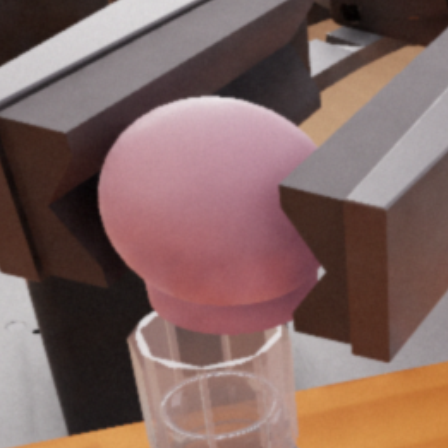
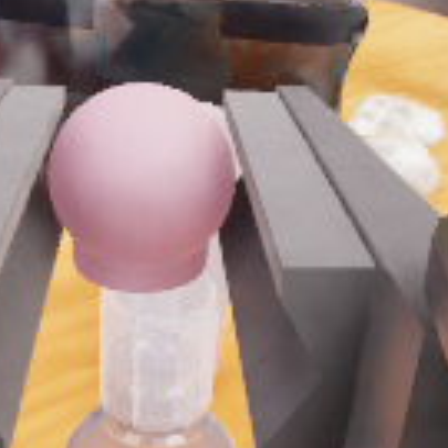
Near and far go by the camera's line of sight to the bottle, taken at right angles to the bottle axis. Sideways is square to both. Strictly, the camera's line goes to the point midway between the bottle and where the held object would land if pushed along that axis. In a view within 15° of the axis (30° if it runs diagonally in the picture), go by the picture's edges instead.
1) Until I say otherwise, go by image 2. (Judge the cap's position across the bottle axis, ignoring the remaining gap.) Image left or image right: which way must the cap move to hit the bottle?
Image right
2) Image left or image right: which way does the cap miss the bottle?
Image left
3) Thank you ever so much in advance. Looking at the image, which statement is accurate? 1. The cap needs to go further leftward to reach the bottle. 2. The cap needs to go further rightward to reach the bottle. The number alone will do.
2
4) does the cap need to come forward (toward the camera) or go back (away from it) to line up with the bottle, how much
back, 1.7 mm
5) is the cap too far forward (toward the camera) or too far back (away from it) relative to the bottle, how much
too far forward, 1.7 mm
